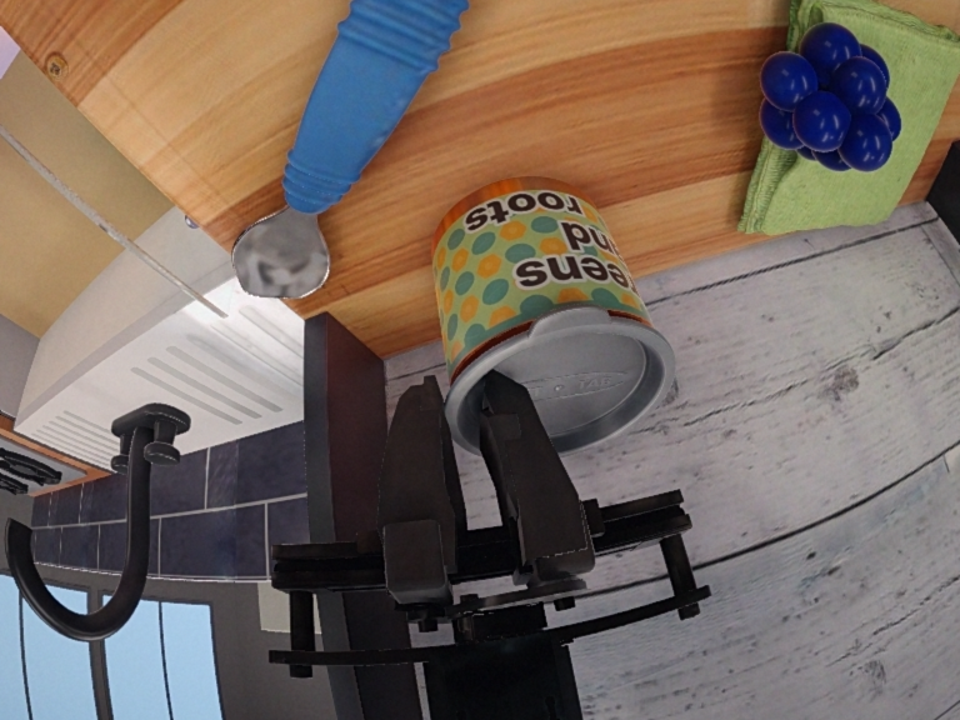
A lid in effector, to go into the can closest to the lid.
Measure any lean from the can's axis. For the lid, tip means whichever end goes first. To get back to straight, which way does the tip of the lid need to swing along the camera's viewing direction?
Toward the camera
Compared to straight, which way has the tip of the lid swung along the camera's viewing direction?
Away from the camera
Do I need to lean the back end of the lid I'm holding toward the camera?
No.
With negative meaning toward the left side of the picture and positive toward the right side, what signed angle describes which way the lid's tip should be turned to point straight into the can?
+2°
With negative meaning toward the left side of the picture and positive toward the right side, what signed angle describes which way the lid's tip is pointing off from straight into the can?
-2°
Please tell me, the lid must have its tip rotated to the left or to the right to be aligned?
To the right.
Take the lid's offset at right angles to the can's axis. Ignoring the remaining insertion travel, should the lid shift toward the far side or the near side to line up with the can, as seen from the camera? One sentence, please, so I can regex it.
It should shift toward the far side.
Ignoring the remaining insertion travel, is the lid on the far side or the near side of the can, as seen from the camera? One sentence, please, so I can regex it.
It is on the near side.
